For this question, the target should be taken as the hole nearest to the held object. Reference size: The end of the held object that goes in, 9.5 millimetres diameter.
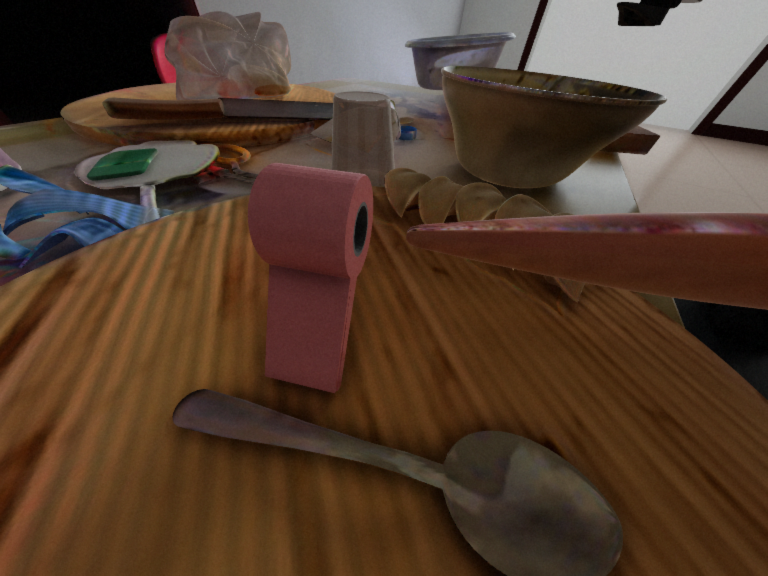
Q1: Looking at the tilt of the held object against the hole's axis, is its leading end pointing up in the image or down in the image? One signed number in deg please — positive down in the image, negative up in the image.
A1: +4.5

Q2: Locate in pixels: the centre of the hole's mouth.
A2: (361, 230)

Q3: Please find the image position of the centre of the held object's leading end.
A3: (406, 235)

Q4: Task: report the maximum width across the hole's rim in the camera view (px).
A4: 48 px

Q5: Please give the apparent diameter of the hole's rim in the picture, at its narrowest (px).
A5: 12 px

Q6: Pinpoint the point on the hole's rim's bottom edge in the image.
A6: (358, 253)

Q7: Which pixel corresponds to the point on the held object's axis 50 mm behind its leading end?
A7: (575, 248)

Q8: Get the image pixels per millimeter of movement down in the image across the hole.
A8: 3.1

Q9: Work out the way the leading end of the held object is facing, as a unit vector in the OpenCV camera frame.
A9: [-0.99, -0.10, 0.12]

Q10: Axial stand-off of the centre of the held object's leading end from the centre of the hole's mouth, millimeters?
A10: 15.1 mm

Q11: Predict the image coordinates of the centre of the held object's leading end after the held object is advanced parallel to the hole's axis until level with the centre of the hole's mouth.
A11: (361, 228)

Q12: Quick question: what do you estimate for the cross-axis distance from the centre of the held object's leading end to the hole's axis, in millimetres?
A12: 0.6 mm
